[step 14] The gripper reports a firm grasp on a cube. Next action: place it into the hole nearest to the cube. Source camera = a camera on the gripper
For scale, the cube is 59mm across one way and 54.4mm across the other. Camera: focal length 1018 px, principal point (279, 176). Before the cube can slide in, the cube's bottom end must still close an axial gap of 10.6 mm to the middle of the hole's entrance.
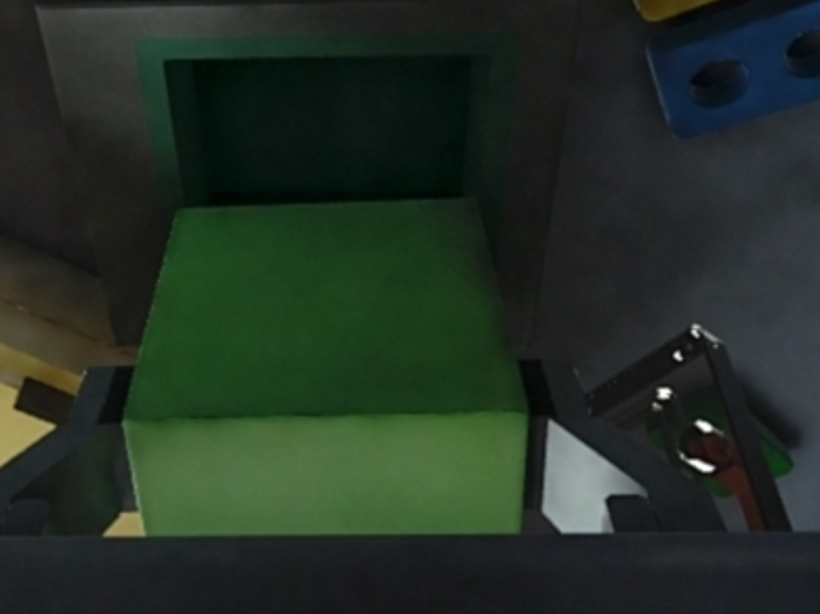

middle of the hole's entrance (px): (328, 174)
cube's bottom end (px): (330, 314)
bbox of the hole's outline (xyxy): [162, 53, 492, 273]
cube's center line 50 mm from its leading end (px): (330, 494)
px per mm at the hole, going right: 5.0
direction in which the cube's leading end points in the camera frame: [0.04, -0.48, 0.88]
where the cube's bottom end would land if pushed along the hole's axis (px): (331, 278)
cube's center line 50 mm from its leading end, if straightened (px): (325, 530)

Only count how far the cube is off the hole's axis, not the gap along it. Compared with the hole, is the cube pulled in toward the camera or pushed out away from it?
Pushed out

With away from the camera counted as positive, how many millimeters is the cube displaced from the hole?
29.1 mm

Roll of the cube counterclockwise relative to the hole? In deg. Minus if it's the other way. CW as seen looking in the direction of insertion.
+1.1

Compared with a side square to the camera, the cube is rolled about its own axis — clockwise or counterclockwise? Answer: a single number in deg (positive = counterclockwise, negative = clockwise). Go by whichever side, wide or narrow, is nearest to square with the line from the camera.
+2.5

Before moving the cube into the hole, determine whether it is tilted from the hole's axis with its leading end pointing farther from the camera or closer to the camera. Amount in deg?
farther, 10.9 degrees

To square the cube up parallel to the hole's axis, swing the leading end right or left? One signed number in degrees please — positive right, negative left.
+0.8
